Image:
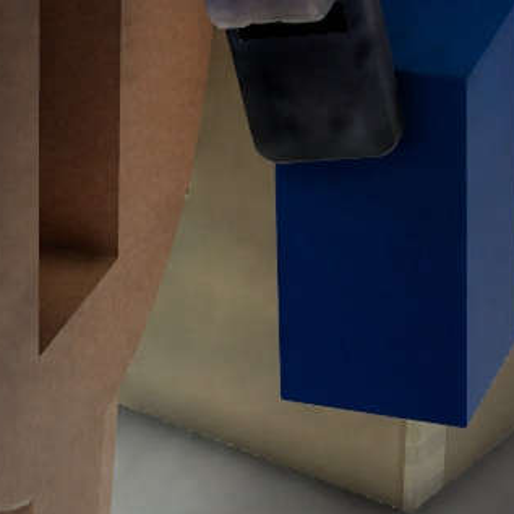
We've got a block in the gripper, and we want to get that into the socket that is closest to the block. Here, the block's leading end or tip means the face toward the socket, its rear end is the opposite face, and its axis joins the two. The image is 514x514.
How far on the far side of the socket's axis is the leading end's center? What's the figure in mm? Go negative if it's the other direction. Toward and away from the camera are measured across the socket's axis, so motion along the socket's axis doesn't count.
-1
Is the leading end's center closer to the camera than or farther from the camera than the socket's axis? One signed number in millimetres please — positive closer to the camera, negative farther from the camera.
1
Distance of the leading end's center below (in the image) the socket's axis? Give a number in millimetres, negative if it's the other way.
2
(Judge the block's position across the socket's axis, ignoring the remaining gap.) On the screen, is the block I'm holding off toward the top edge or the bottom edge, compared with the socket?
bottom
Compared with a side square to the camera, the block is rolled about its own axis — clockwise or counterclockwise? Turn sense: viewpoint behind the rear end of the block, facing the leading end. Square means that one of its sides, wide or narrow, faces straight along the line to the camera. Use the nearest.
Counterclockwise
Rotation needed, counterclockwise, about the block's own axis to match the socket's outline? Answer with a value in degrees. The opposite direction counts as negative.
-0.7
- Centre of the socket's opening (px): [80, 130]
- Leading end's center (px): [306, 184]
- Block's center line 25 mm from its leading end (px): [467, 207]
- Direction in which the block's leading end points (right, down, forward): [-0.93, -0.14, 0.34]
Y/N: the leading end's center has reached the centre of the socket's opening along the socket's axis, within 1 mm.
No
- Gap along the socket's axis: 37 mm
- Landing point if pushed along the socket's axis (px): [75, 139]
